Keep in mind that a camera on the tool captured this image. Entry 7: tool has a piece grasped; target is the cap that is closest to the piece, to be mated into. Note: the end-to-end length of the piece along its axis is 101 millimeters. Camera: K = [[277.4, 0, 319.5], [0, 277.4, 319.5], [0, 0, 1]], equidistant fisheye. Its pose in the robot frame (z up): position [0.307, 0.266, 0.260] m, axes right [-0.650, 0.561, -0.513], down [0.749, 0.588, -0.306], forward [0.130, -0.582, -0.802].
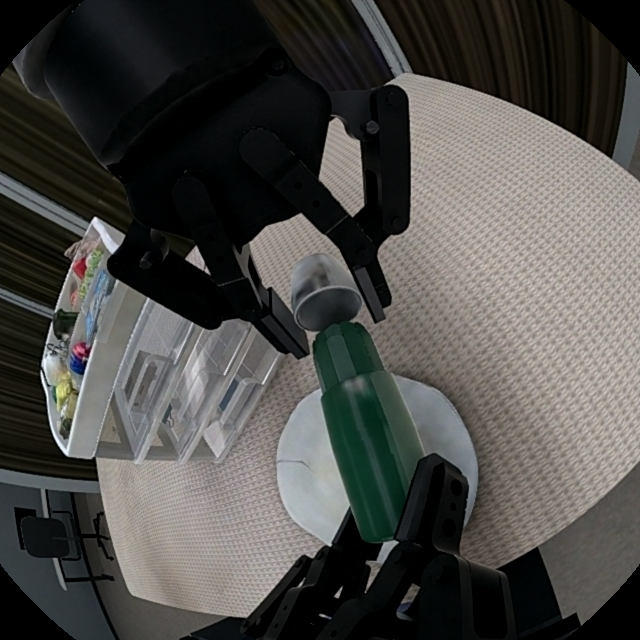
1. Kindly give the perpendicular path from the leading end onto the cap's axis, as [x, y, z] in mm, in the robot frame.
[-2.5, 0.0, 7.2]

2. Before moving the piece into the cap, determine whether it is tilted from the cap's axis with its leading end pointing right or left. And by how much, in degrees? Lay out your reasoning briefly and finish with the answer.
Leading end at [339, 337]
50 mm back along its center line: [369, 425]
If it were straight, that would be at [368, 425]
The difference has a component of 0.9 px right
At about 2.2 px/mm, that's 0.9 / 2.2 = 0.4 mm
Its tail end leans asin(0.4 / 50) = 0° that way
Answer: 0°

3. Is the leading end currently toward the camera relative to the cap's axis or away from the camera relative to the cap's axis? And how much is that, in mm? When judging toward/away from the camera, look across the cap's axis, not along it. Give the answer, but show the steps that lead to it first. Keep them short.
Leading end at [339, 337], cap at [329, 311]
Gap along the axis ≈ 12.9 mm
Pushed straight in, it lands at [332, 319]
Its miss has a component of 8.2 px away from the camera
Scale that way ≈ 1.08 px/mm
Offset = 8.2 / 1.08 = 7.6 mm
Answer: away, 7.6 mm

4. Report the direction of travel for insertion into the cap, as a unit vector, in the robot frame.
[-0.35, -0.93, -0.12]
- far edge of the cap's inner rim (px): [335, 328]
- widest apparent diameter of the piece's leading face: 56 px
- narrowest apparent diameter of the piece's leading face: 29 px
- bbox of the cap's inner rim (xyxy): [298, 289, 359, 331]
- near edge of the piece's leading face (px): [334, 322]
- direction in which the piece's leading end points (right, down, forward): [-0.25, -0.77, 0.58]
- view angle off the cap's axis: 53°
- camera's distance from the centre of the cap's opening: 15.0 cm
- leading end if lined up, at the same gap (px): [336, 330]
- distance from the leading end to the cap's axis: 7.6 mm
